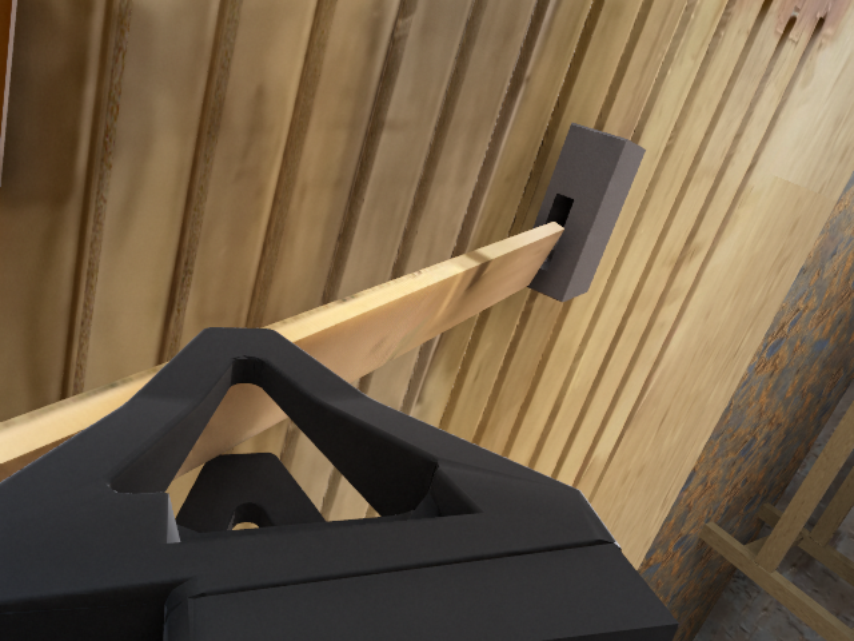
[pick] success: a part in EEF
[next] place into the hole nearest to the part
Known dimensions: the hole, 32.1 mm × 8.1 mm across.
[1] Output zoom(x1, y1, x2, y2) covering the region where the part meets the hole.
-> zoom(400, 130, 610, 340)
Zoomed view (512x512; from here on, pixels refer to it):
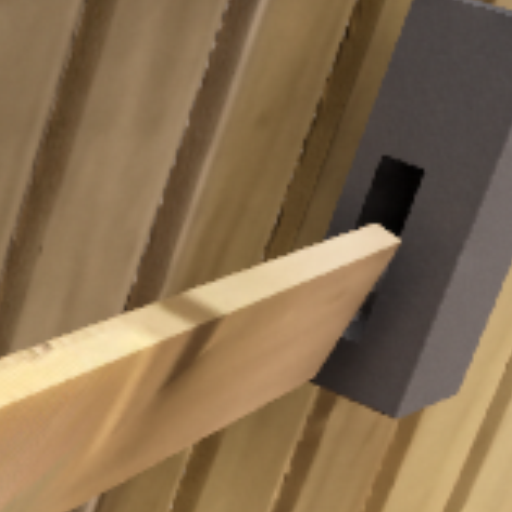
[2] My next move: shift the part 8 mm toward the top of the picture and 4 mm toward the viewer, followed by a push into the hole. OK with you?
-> No. Tilt the part's tail end 7 degrees toward the top of the picture and 5 degrees toward the viewer, pivoting on its leading end. Turn it 14 degrees anticlockwise, as seen from its tail end. Then make that move, and slide it straight in.
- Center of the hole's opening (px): [370, 250]
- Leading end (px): [344, 302]
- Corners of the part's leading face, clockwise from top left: [374, 221], [402, 241], [315, 378], [290, 359]
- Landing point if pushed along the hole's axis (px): [351, 301]
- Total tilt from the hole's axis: 9 degrees
